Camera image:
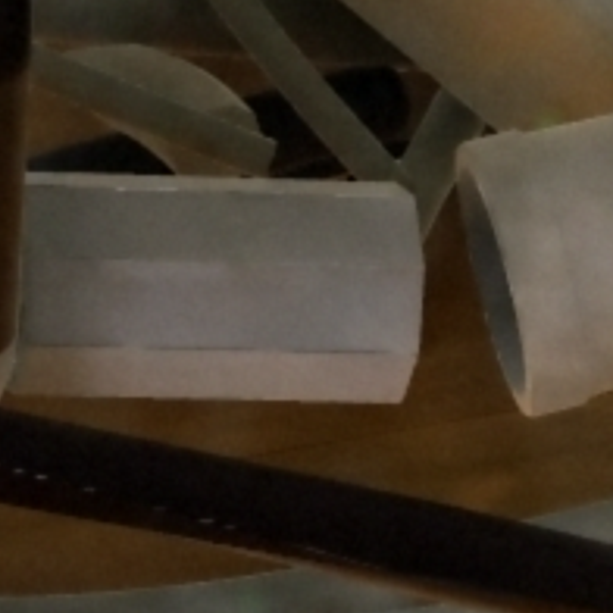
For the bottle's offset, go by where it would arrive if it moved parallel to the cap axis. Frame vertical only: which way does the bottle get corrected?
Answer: Toward the bottom

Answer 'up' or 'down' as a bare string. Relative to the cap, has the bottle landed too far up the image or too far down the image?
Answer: up

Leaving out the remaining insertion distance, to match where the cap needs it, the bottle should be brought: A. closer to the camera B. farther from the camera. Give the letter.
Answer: B

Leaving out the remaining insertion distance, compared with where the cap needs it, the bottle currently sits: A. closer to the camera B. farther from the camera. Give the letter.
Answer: A

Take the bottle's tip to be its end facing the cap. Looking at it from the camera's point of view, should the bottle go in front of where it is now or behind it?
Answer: behind

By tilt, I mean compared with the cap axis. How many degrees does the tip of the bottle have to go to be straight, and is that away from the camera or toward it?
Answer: 7.1°, toward the camera

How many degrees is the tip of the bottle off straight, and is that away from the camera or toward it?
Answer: 7.1°, away from the camera

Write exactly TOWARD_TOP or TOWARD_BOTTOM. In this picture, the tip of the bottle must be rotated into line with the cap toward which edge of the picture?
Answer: TOWARD_TOP

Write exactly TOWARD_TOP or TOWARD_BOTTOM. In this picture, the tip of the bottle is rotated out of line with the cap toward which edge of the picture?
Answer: TOWARD_BOTTOM
